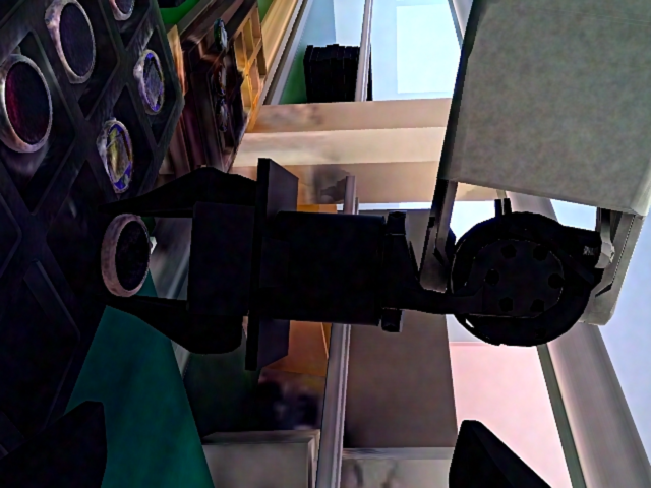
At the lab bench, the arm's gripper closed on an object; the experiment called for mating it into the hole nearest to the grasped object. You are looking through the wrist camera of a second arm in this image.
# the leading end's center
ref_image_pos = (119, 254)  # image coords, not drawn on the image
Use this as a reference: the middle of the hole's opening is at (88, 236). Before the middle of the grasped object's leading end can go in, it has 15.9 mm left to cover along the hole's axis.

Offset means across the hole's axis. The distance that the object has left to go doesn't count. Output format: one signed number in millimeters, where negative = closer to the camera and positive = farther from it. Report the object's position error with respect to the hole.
3.3
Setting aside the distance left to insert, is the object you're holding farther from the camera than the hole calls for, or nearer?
Farther
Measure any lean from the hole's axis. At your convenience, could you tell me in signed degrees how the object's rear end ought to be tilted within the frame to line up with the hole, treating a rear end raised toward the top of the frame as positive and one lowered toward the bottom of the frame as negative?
+4.0°
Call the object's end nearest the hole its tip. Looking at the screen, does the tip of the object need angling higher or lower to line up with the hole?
Lower
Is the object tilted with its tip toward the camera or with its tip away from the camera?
It's tilted 4.9° with its tip away from the camera.
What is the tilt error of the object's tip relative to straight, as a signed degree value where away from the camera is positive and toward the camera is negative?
+4.9°
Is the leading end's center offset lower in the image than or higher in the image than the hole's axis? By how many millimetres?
10.0 mm lower
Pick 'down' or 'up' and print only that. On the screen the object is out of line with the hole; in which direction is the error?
down
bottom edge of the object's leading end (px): (117, 295)
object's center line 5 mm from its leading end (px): (128, 255)
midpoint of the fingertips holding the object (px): (101, 253)
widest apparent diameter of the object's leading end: 81 px
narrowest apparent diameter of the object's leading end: 41 px
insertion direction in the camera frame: [-0.99, 0.02, 0.11]
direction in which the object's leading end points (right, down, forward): [-0.98, -0.05, 0.19]
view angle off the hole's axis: 63.8°
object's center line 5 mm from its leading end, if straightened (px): (128, 254)
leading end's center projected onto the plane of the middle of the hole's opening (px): (91, 255)
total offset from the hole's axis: 10.6 mm
